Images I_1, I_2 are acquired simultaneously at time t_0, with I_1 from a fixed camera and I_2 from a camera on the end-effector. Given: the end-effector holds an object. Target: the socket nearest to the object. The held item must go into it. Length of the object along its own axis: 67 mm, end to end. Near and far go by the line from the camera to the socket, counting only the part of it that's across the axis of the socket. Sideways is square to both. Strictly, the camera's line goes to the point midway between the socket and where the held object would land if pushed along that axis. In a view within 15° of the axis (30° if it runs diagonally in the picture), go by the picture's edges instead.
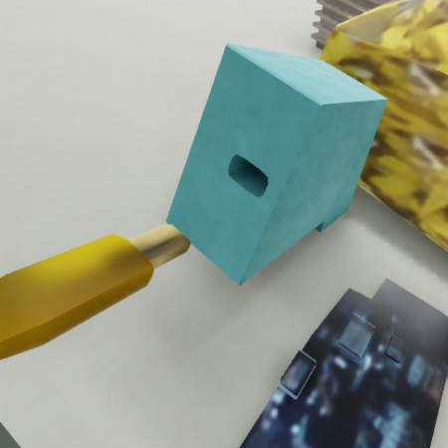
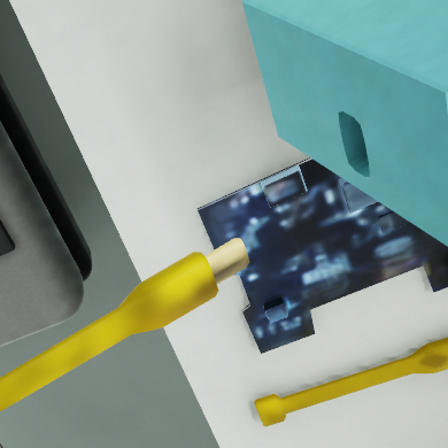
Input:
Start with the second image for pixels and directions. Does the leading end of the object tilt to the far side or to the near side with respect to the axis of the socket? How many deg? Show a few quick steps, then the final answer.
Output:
If it were straight, the object would be seen about 76° from end-on
It's seen about 77° from end-on
Its back end leans 77 - 76 = 1° to the far side, so its leading end points to the near side
Answer: 1° to the near side
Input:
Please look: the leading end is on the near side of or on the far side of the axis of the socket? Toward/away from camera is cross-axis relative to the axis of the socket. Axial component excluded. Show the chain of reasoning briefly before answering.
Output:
The second image: leading end at [244, 250], socket at [354, 144]
The first image: leading end at [179, 235], socket at [247, 175]
Let g be the gap along the axis, d the offset away from the second image's camera, and s the offset downward in the second image
s ≈ 5.4 mm
In the second image it looks 22.6 mm out along the axis: 0.92 g + 0.39 d - 0.01 s = 22.6
In the first image it looks 5.7 mm across the axis (down is positive): 0.98 d + 0.19 s = 5.7
Solving: g = 22.6 mm, d = 4.8 mm
Answer: Far side
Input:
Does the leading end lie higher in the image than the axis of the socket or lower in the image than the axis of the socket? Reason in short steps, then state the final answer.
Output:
Leading end at [244, 250], socket at [354, 144]
Gap along the axis ≈ 22.6 mm
Pushed straight in, it lands at [359, 179]
Its miss has a component of 32.2 px toward the bottom of the picture
Scale that way ≈ 5.94 px/mm
Offset = 32.2 / 5.94 = 5.4 mm
Answer: Lower
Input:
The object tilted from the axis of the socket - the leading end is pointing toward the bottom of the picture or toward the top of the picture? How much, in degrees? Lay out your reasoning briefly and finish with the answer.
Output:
Leading end at [244, 250]
30 mm back along its center line: [95, 338]
If it were straight, that would be at [97, 341]
The difference has a component of 3.6 px toward the top of the picture
At about 5.61 px/mm, that's 3.6 / 5.61 = 0.6 mm
Its back end leans asin(0.6 / 30) = 1° that way, so its leading end points toward the bottom of the picture
Answer: 1° down
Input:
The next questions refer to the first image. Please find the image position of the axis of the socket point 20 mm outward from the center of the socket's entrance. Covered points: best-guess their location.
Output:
[166, 204]
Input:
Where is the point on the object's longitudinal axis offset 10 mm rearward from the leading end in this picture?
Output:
[111, 268]
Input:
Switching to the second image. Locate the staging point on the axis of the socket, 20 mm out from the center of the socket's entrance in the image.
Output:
[248, 210]
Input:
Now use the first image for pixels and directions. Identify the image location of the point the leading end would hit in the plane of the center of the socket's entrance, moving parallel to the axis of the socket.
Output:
[269, 194]
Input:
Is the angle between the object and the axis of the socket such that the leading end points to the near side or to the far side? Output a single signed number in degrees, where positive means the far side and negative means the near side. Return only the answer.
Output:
-1
